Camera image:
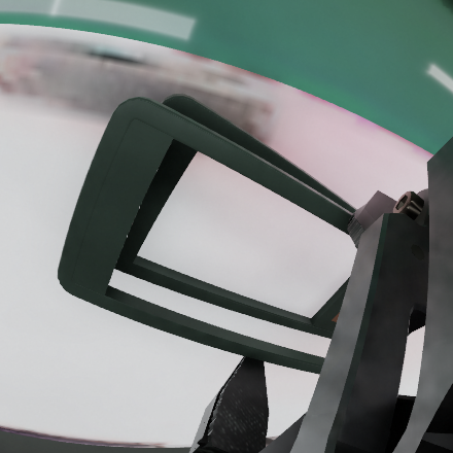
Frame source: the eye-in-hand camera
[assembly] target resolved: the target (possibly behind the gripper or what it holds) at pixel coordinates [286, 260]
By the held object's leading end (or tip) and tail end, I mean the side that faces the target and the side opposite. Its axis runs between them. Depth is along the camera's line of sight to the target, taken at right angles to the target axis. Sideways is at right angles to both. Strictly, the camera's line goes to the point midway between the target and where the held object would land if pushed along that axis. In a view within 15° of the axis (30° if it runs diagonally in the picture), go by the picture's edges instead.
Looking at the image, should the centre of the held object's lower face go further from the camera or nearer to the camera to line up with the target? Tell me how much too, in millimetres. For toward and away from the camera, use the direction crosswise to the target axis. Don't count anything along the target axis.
8 mm further
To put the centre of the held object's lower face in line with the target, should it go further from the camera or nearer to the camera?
Further
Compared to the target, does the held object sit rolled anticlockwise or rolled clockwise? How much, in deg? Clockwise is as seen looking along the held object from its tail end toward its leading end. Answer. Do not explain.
3° anticlockwise
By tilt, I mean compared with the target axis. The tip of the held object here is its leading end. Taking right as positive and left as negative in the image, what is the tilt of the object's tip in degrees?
2°
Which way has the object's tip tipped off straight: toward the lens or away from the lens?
Away from the lens, by 8°.
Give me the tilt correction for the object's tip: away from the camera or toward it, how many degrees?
Toward the camera, 8°
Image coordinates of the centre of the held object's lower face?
[281, 282]
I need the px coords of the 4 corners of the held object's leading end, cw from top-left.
[129, 87], [445, 276], [358, 375], [58, 277]
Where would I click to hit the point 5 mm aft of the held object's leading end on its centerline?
[284, 289]
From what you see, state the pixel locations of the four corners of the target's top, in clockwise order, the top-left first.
[171, 84], [420, 259], [340, 342], [82, 258]
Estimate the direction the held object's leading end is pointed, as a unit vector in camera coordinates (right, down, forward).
[-0.23, -0.45, 0.86]
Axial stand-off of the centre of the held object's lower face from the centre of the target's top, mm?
20 mm
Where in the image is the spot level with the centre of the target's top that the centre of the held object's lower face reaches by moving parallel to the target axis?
[267, 254]
